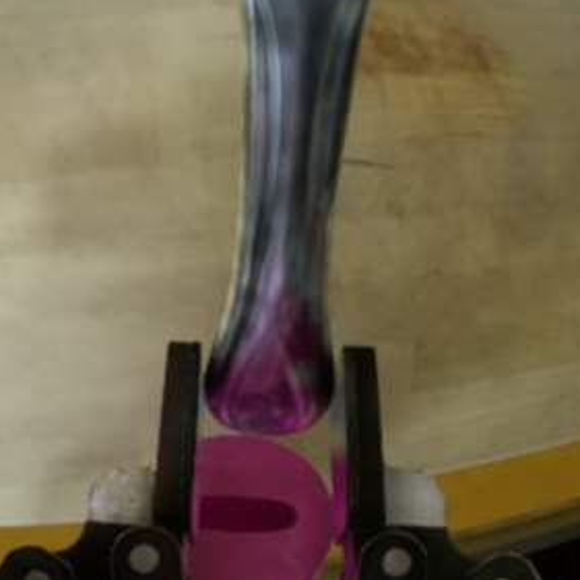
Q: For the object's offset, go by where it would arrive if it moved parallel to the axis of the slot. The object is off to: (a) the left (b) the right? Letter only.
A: b
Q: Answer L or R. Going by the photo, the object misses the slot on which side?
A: R
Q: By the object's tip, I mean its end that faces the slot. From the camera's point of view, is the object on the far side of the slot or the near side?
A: The far side
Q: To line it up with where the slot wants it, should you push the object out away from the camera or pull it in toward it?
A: Pull in
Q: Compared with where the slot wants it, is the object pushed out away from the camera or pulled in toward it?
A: Pushed out
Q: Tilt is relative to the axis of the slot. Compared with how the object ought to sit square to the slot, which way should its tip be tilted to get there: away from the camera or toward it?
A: Toward it
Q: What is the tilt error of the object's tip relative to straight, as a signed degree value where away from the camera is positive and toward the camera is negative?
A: +14°
